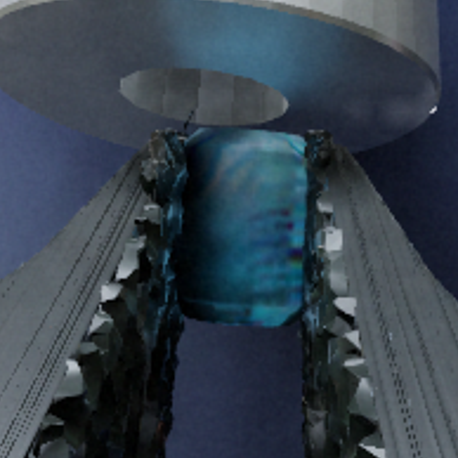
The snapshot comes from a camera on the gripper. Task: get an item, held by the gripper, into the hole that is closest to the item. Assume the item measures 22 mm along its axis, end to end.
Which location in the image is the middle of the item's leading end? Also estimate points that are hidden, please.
[251, 135]
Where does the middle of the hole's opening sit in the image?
[203, 99]
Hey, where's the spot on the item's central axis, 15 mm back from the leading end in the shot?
[242, 261]
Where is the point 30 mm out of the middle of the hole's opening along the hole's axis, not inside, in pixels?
[179, 341]
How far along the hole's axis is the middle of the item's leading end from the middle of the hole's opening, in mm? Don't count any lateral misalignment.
5.2 mm
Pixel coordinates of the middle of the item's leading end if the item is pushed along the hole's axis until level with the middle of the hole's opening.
[254, 94]
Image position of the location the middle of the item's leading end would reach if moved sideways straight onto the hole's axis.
[199, 138]
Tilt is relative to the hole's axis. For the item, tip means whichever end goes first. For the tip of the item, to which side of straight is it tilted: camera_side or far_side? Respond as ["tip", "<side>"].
["tip", "camera_side"]
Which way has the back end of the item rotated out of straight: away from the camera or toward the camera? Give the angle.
Away from the camera, 11°
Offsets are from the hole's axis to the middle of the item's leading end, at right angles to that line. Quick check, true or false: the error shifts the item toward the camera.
True
